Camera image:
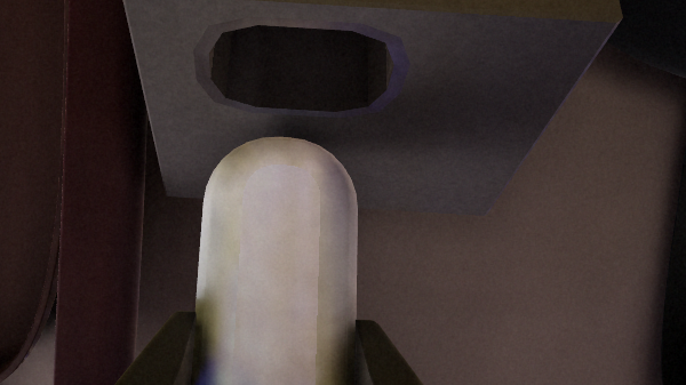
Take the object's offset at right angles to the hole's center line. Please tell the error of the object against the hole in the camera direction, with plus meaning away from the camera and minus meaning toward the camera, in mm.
+15 mm
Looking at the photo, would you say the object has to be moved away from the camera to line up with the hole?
No
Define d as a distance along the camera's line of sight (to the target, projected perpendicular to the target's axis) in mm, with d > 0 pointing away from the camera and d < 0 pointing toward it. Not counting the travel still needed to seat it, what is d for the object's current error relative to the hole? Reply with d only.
15
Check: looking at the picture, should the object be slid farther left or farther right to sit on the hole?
Farther right
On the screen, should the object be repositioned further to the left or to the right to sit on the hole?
It should be repositioned further to the right.
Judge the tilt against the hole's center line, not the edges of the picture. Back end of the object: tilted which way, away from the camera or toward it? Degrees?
Away from the camera, 13°
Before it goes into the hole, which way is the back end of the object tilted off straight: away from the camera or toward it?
The back end is tilted 13° away from the camera.
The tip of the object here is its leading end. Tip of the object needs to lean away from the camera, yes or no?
Yes
